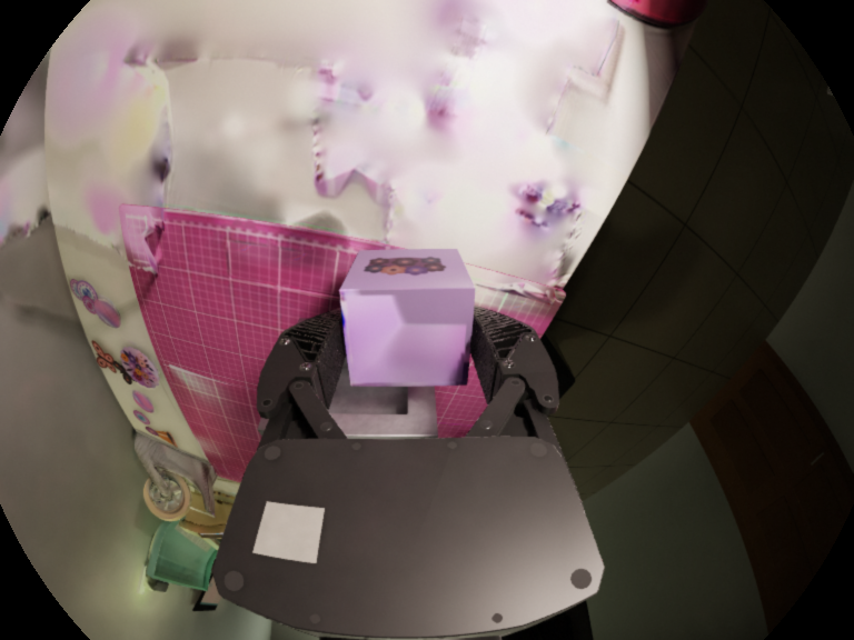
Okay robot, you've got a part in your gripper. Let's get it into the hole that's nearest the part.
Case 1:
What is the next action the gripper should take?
Tilt the part's tail end 9 degrees nearer to the camera, pivoting on its leading end. Shift the part 3.57 cm to the left and 1.52 cm further from the camera. Then slide it straight in.
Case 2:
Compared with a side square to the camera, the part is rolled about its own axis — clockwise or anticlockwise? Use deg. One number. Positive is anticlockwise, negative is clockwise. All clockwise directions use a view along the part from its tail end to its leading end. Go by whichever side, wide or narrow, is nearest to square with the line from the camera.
-1
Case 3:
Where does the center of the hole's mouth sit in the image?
(359, 376)
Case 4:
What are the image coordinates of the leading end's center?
(408, 354)
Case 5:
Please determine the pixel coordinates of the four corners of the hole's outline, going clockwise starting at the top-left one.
(322, 345), (407, 344), (407, 414), (303, 412)
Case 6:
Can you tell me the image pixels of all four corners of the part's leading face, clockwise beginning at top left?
(363, 330), (454, 328), (467, 385), (350, 387)
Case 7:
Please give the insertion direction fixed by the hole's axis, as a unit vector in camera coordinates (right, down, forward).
[-0.02, 0.79, 0.62]
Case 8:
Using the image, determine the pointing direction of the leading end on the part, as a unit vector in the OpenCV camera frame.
[-0.01, 0.87, 0.49]
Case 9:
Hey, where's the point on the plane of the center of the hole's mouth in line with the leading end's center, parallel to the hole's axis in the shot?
(409, 386)
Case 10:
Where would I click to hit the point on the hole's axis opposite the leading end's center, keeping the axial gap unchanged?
(353, 344)
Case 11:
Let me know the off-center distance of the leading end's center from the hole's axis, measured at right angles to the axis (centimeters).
3.89
